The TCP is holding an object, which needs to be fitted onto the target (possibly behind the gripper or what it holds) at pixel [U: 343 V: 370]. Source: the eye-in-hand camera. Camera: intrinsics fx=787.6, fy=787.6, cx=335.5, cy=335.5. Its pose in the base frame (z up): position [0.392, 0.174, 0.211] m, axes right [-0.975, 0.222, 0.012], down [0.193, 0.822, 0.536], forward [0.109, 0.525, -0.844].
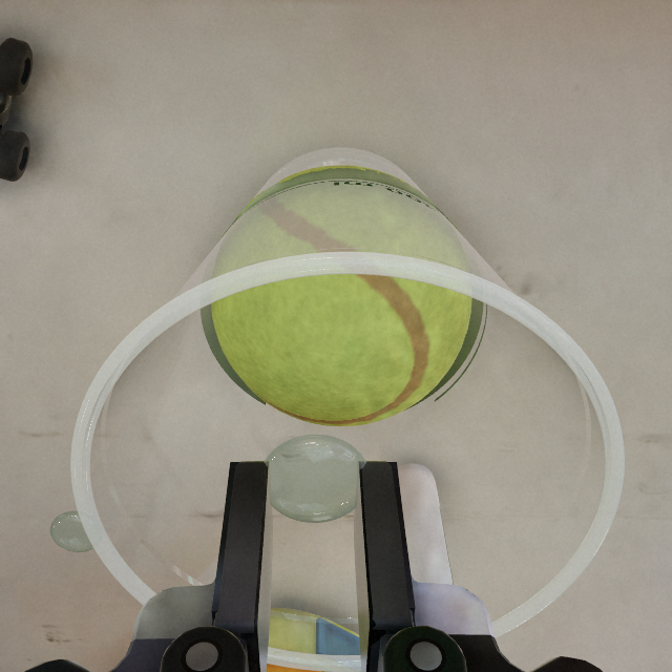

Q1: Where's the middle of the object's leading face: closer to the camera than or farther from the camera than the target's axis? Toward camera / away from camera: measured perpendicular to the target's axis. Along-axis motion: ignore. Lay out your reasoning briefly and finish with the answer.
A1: Leading end at [315, 468], target at [343, 370]
Gap along the axis ≈ 25.4 mm
Pushed straight on, it lands at [316, 390]
Its miss has a component of 19.3 px farther from the camera
Scale that way ≈ 3.73 px/mm
Offset = 19.3 / 3.73 = 5.2 mm
=> farther
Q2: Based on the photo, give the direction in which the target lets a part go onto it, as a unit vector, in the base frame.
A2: [0.00, 0.00, -1.00]
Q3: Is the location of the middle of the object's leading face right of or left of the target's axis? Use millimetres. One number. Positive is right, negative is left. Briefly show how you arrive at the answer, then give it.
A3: Leading end at [315, 468], target at [343, 370]
Gap along the axis ≈ 25.4 mm
Pushed straight on, it lands at [316, 390]
Its miss has a component of 27.6 px left
Scale that way ≈ 4.58 px/mm
Offset = 27.6 / 4.58 = 6.0 mm
=> -6.0
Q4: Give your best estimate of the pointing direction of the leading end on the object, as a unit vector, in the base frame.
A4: [0.01, -0.03, -1.00]
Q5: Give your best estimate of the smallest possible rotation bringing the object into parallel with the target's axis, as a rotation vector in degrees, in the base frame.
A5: [2, 0, 0]
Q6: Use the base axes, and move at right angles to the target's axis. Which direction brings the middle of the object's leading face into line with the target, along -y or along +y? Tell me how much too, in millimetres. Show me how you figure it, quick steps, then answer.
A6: Move right ≈ 6.0 mm, along [-0.98, 0.22, 0.00]
Move farther from the camera ≈ -5.2 mm, along [0.22, 0.98, 0.00]
y: 6.0 × 0.22 + -5.2 × 0.98 = -3.8 mm
=> -y, 3.8 mm
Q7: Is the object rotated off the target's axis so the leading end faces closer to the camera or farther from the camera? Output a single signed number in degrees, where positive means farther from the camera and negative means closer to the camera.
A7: -2
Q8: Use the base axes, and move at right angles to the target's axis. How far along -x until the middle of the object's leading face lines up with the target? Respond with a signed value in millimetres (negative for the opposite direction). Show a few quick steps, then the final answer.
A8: Move right ≈ 6.0 mm, along [-0.98, 0.22, 0.00]
Move farther from the camera ≈ -5.2 mm, along [0.22, 0.98, 0.00]
x: 6.0 × -0.98 + -5.2 × 0.22 = -7.0 mm
=> 7.0
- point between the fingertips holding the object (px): [314, 497]
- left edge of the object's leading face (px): [263, 469]
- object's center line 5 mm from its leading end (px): [315, 487]
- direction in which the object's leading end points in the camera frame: [-0.02, -0.56, 0.83]
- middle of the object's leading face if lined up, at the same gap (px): [346, 447]
